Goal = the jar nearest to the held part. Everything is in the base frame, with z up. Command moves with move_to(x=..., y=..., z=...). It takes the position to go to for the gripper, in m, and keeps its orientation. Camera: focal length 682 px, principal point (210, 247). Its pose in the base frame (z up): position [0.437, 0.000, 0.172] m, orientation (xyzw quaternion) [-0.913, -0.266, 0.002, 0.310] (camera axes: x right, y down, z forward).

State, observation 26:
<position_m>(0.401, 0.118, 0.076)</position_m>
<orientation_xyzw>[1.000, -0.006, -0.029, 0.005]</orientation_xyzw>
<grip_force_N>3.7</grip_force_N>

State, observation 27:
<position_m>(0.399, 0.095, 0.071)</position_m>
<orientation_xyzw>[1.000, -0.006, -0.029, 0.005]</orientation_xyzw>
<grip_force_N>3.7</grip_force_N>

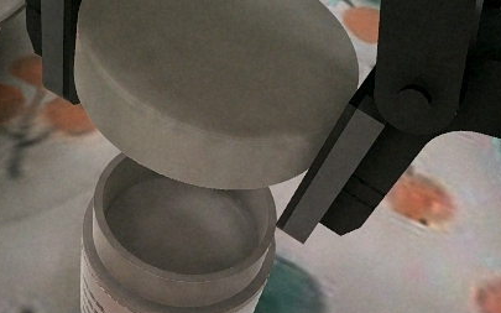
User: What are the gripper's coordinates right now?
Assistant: (0.399, 0.095, 0.071)
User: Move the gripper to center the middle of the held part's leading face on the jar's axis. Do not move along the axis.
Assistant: move_to(x=0.400, y=0.095, z=0.071)
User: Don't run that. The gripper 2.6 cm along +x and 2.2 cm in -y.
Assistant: move_to(x=0.425, y=0.073, z=0.071)
